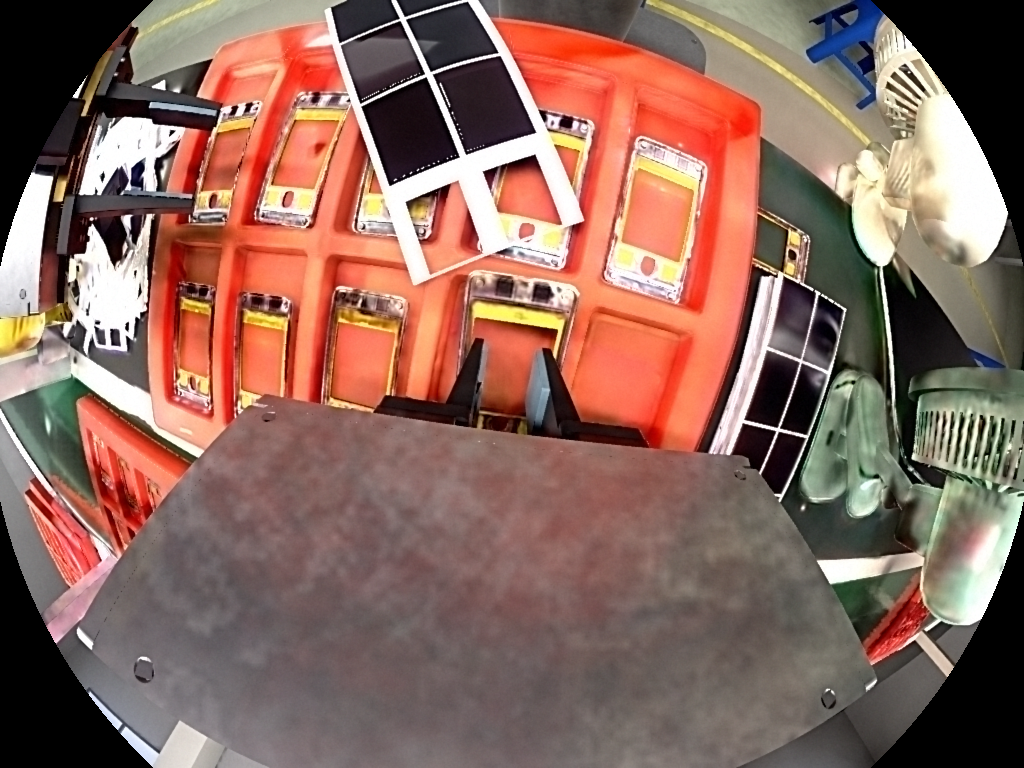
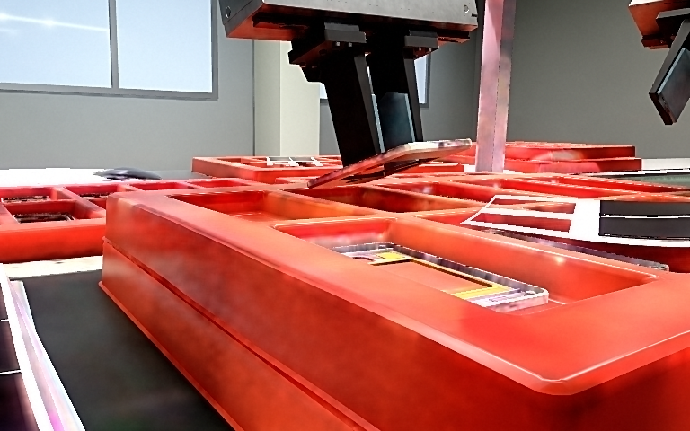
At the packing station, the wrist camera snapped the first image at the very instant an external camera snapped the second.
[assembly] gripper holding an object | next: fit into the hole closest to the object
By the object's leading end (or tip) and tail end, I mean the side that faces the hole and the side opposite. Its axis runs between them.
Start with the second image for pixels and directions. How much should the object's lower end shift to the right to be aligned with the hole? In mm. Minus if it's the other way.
-6.6
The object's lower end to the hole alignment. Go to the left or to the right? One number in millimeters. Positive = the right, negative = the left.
-6.6
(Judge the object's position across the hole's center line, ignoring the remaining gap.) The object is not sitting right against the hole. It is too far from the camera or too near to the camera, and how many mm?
Too near to the camera, by 22.1 mm.
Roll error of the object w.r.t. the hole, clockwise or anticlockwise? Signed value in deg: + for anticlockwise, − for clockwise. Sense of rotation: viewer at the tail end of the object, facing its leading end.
3.2
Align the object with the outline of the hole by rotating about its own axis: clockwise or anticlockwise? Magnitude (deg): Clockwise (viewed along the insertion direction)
clockwise, 3.2°
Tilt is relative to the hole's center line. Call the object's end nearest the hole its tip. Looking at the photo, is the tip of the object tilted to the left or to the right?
To the right.
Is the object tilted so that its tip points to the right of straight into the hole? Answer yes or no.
yes
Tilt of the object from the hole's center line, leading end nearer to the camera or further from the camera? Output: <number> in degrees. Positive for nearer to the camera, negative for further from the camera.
11.2
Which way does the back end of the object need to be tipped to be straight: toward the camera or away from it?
The back end needs to be tipped toward the camera.
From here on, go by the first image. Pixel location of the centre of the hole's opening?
[485, 399]
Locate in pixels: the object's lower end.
[508, 372]
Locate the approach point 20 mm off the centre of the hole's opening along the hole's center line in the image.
[482, 411]
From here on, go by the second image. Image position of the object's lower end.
[384, 170]
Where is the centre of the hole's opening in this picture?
[372, 197]
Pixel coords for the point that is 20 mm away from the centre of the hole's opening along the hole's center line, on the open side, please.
[373, 164]
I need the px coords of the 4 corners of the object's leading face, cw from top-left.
[305, 190], [408, 152], [476, 147], [367, 183]
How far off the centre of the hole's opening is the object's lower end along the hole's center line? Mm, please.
18.5 mm
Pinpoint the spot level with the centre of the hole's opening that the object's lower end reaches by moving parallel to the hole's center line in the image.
[384, 202]
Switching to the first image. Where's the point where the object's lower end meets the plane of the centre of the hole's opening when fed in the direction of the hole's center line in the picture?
[508, 364]
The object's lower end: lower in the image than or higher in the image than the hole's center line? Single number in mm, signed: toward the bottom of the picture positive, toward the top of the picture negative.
-19.4
